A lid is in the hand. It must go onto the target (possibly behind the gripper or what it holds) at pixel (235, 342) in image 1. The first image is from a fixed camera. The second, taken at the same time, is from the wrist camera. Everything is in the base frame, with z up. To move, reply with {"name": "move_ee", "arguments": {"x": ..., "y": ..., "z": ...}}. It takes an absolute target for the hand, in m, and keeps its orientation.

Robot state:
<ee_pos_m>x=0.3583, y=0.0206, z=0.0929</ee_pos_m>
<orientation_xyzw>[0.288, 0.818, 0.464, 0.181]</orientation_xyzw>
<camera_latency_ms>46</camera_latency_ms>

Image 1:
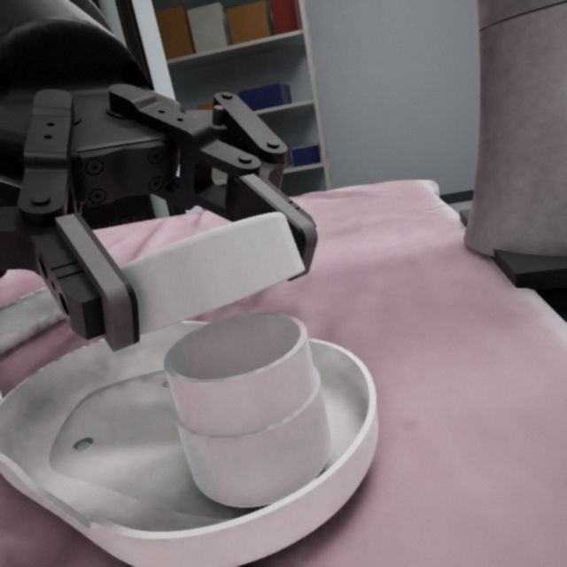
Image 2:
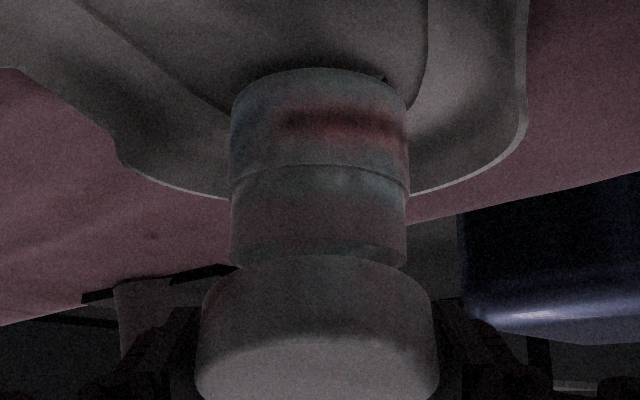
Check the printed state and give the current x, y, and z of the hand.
x=0.3583, y=0.0206, z=0.0929
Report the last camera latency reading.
46 ms
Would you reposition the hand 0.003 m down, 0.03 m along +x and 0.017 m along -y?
{"name": "move_ee", "arguments": {"x": 0.3883, "y": 0.0036, "z": 0.0899}}
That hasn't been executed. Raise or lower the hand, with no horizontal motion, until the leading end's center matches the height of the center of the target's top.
{"name": "move_ee", "arguments": {"x": 0.3583, "y": 0.0206, "z": 0.0794}}
